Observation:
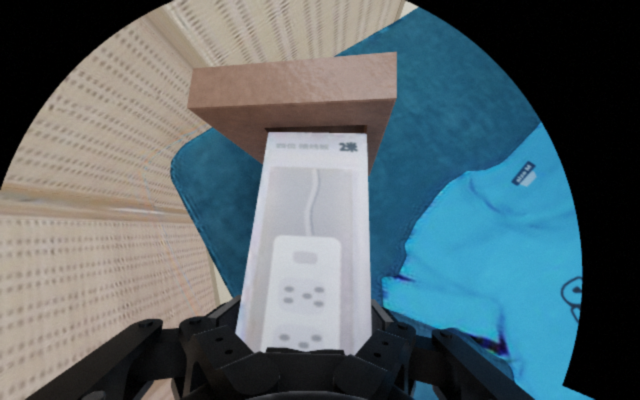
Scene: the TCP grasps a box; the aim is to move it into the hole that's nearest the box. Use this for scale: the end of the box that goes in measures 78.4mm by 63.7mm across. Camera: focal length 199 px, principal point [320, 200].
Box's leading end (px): [318, 153]
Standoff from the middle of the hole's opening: 9.5 mm
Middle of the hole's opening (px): [320, 144]
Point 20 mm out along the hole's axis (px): [318, 164]
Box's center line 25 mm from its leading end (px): [317, 177]

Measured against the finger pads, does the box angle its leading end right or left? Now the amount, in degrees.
0°

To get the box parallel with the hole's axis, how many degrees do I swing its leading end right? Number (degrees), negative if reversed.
-1
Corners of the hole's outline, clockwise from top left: [263, 127], [367, 124], [362, 157], [288, 157]

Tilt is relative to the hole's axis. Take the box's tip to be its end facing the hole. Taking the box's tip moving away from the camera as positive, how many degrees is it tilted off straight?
11°
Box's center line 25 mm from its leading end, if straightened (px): [317, 179]

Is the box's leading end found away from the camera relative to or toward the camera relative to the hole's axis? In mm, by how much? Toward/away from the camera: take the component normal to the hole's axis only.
Can't tell exactly from this view: somewhere between 6.0 mm toward and 4.0 mm away. I'd look again from closer, or from another side.

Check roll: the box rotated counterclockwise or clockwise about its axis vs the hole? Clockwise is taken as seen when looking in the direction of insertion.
Clockwise
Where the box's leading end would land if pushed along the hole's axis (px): [319, 144]
